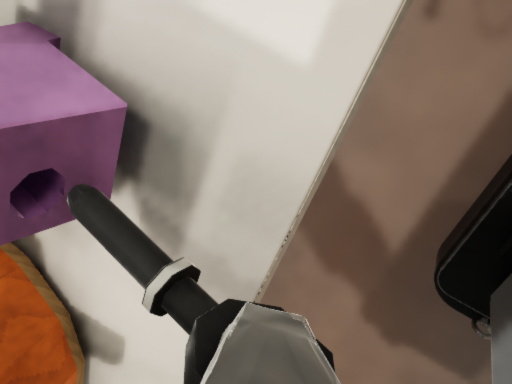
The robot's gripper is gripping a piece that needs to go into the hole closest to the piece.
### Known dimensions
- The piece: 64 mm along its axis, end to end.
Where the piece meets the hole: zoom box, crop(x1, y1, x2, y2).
crop(0, 120, 220, 340)
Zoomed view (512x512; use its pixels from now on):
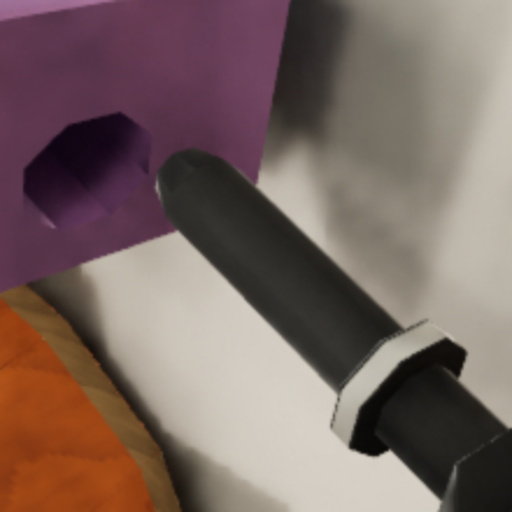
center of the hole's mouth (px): (89, 172)
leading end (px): (178, 169)
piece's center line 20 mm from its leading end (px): (317, 306)
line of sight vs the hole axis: 48°
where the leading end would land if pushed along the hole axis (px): (121, 113)
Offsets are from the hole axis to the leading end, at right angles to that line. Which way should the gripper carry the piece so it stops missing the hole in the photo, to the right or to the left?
It should carry it to the left.
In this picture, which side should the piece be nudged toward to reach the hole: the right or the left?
It should be nudged toward the left.
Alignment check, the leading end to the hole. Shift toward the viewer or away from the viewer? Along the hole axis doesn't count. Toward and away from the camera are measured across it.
away
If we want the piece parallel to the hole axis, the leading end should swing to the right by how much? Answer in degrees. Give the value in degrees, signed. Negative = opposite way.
0
